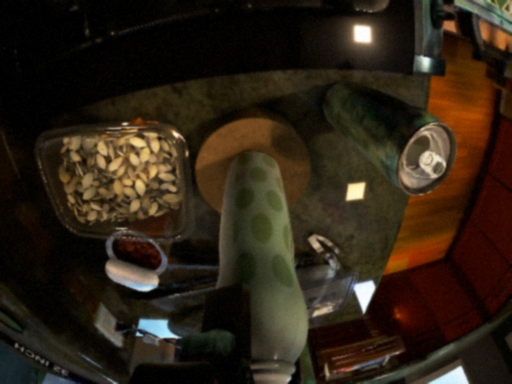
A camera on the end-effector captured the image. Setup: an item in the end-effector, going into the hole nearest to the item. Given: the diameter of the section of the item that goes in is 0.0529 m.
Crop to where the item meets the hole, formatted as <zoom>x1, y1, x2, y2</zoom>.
<zoom>120, 124, 380, 384</zoom>
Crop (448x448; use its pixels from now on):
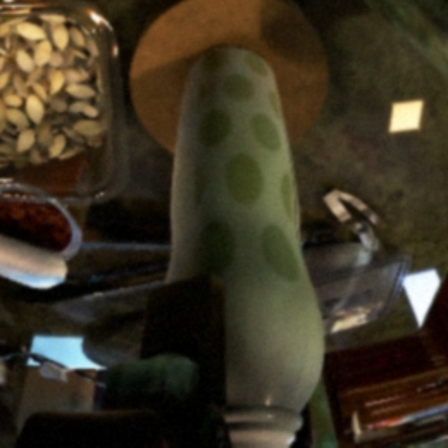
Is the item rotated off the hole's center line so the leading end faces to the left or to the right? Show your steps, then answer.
Leading end at (230, 86)
50 mm back along its center line: (232, 138)
If it were straight, that would be at (236, 135)
The difference has a component of 4.9 px to the left
At about 2.07 px/mm, that's 4.9 / 2.07 = 2.4 mm
Its tail end leans asin(2.4 / 50) = 3° that way, so its leading end points to the right
=> right
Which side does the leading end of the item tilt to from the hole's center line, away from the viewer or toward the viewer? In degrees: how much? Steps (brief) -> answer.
If it were straight, the item would be seen about 28° from end-on
It's seen about 30° from end-on
Its tail end leans 30 - 28 = 2° away from the viewer, so its leading end points toward the viewer
=> toward, 2 deg
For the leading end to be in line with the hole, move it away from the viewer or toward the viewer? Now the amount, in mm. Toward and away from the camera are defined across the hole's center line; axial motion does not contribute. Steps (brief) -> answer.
Leading end at (230, 86), hole at (230, 88)
Gap along the axis ≈ 4.1 mm
Pushed straight in, it lands at (230, 83)
Its miss has a component of 4.7 px toward the viewer
Scale that way ≈ 1.49 px/mm
Offset = 4.7 / 1.49 = 3.2 mm
=> away, 3.2 mm
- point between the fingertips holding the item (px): (233, 316)
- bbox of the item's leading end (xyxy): [185, 46, 274, 123]
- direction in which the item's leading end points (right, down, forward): [-0.02, -0.56, 0.83]
